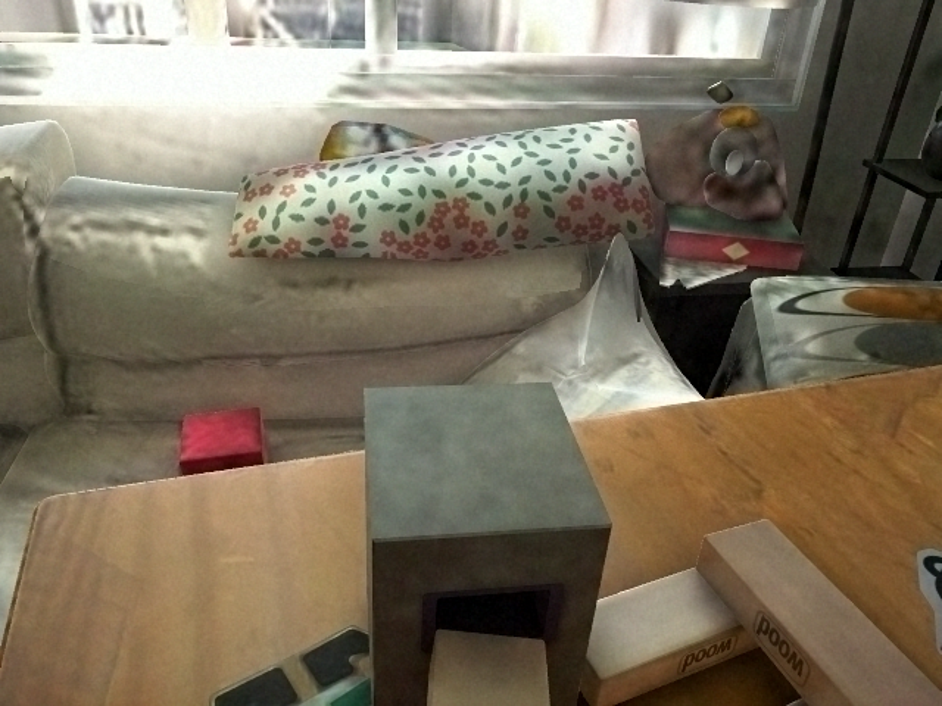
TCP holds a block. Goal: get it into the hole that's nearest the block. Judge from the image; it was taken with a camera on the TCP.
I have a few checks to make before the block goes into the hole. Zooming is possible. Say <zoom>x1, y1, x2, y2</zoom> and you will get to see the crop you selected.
<zoom>360, 466, 600, 706</zoom>
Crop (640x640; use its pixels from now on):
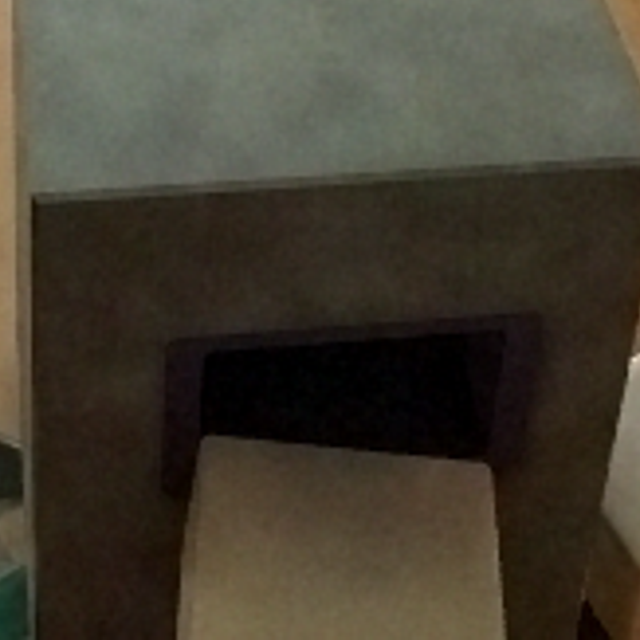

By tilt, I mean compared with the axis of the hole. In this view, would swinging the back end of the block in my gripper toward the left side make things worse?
Yes

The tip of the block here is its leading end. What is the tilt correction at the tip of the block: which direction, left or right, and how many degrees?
Left, 9°

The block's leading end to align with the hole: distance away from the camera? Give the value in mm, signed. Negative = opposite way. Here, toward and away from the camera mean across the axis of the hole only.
-5.1

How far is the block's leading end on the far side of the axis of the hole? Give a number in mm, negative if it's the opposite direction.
5.1

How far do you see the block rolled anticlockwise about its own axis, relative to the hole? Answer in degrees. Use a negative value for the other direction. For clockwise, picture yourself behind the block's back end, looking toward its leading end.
-5

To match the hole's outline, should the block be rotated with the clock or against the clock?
against
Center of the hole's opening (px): x=350, y=405
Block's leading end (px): x=335, y=500
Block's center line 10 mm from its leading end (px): x=335, y=604
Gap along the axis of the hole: 5.1 mm
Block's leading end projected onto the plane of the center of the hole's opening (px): x=325, y=451
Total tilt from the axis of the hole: 9 deg
